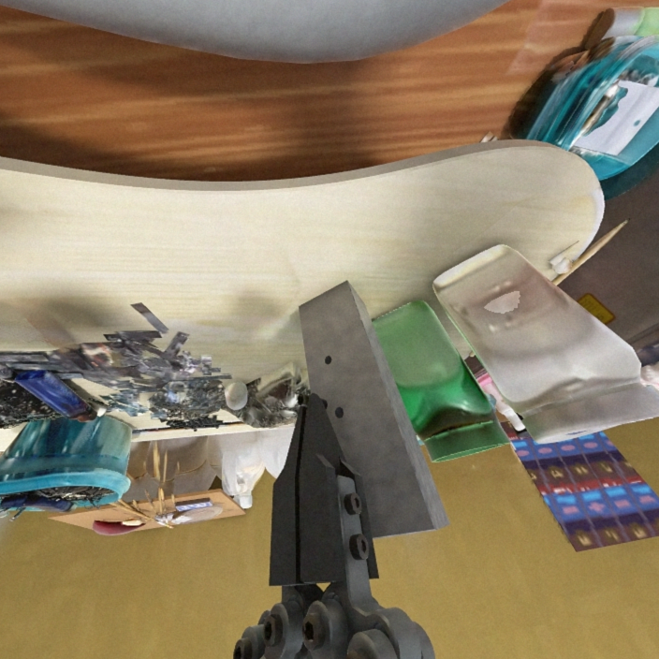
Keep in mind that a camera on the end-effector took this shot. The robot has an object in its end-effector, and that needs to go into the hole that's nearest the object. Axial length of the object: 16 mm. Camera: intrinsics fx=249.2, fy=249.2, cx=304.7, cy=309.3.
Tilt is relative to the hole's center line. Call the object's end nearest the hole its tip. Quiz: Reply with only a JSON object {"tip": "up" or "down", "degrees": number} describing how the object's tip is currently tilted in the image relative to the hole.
{"tip": "up", "degrees": 10}
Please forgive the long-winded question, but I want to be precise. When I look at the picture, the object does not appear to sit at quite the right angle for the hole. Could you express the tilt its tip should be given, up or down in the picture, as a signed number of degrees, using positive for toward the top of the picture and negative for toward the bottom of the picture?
-10°
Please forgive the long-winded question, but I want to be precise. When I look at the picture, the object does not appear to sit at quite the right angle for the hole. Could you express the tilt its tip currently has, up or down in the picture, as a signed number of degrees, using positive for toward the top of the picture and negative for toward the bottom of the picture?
+10°
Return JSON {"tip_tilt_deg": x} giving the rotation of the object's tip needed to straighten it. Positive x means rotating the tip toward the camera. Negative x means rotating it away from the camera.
{"tip_tilt_deg": -7}
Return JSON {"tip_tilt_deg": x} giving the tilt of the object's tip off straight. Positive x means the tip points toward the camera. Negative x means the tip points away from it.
{"tip_tilt_deg": 7}
